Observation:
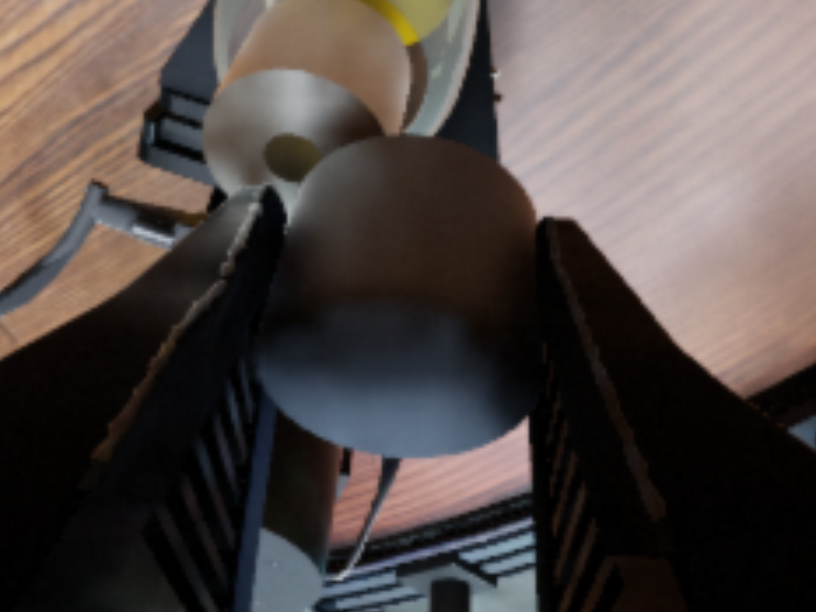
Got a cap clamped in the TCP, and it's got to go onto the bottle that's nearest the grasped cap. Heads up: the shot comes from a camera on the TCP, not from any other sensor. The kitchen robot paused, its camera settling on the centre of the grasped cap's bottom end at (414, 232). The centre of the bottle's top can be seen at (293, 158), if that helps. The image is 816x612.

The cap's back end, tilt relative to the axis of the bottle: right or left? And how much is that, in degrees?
0°

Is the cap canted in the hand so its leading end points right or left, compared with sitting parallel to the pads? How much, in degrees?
0°

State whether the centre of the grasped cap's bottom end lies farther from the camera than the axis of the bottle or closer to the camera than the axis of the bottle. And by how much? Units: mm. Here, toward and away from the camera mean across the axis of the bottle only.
Farther, 3.7 mm

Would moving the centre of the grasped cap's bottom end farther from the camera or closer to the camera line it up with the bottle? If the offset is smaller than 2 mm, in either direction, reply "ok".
Closer

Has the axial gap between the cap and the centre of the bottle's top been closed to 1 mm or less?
No

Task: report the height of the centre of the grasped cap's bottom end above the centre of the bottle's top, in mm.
4.4 mm

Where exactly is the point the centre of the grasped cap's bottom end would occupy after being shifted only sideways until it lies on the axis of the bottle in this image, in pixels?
(285, 178)

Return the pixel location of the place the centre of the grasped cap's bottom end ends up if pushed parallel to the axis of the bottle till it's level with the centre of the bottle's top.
(417, 211)

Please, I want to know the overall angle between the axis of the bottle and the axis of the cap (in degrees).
2°
